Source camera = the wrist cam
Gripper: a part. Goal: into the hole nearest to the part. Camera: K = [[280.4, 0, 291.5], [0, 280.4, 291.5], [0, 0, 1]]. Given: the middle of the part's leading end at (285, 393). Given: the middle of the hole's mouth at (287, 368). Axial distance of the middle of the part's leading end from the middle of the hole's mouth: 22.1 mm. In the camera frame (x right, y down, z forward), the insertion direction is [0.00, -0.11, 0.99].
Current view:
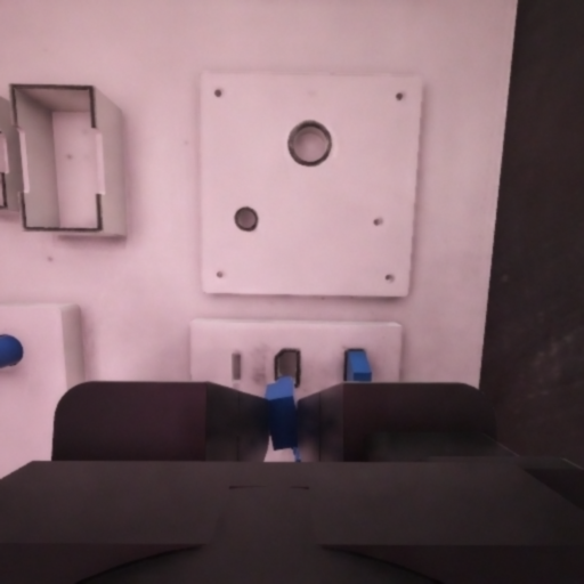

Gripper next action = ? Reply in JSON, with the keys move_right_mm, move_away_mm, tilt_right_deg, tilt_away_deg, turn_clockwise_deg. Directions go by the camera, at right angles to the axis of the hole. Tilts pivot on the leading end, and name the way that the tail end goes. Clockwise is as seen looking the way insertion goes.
{"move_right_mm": 0.5, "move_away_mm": -3.8, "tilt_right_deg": 0, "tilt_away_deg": 1, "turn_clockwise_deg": 11}
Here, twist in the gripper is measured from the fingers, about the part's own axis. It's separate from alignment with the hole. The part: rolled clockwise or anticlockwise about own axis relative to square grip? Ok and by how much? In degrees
anticlockwise, 11 deg
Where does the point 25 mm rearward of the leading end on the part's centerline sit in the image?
(283, 423)
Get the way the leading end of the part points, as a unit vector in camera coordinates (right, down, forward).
[0.00, -0.10, 1.00]
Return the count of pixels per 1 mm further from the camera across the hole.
1.7
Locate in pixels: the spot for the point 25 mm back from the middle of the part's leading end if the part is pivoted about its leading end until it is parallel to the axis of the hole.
(283, 424)
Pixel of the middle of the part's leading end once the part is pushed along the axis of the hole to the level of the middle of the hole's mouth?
(286, 374)
